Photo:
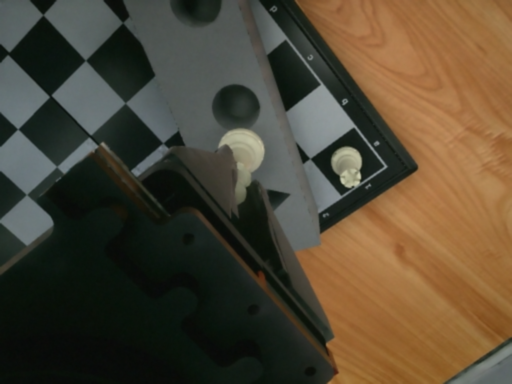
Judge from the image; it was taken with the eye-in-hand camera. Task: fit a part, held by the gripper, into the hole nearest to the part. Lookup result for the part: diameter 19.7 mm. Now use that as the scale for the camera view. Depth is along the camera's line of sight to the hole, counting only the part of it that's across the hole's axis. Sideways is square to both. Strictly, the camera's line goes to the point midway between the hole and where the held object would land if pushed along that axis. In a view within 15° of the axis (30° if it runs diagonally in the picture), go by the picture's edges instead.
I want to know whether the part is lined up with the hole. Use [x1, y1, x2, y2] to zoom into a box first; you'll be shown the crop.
[170, 30, 310, 170]
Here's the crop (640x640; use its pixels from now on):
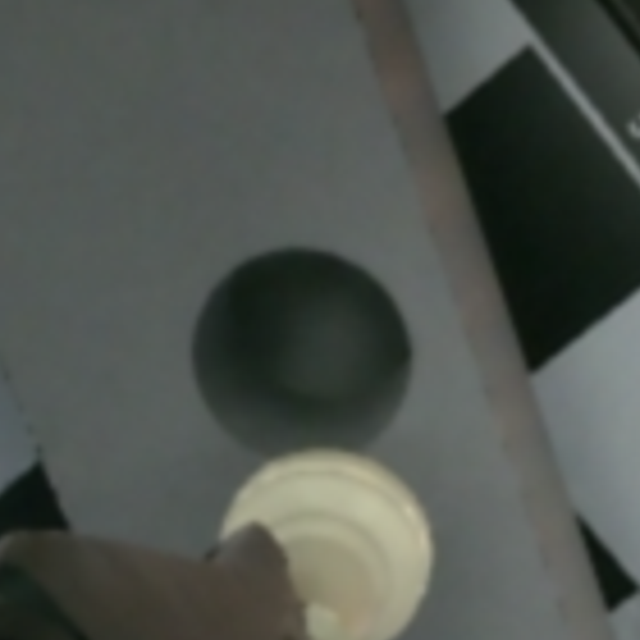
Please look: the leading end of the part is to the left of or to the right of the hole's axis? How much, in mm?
9.1 mm right
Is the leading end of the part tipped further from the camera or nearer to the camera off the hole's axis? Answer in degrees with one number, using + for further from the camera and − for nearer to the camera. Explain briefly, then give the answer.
If it were straight, the part would be seen about 21° from end-on
It's seen about 26° from end-on
Its tail end leans 26 - 21 = 5° further from the camera, so its leading end points nearer to the camera
Answer: -5
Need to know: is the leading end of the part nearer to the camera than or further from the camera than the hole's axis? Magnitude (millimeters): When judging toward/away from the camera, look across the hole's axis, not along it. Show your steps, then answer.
Leading end at (328, 544), hole at (301, 359)
Gap along the axis ≈ 30.4 mm
Pushed straight in, it lands at (358, 449)
Its miss has a component of 62.8 px further from the camera
Scale that way ≈ 9.04 px/mm
Offset = 62.8 / 9.04 = 6.9 mm
Answer: 6.9 mm further
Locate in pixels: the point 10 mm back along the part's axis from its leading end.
(314, 591)
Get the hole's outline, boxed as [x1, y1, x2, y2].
[192, 248, 411, 464]
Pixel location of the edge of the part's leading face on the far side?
(294, 630)
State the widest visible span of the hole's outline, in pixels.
223
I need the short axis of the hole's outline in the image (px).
212
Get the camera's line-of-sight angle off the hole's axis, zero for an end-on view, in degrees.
16
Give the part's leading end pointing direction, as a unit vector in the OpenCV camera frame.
[0.10, -0.50, 0.86]
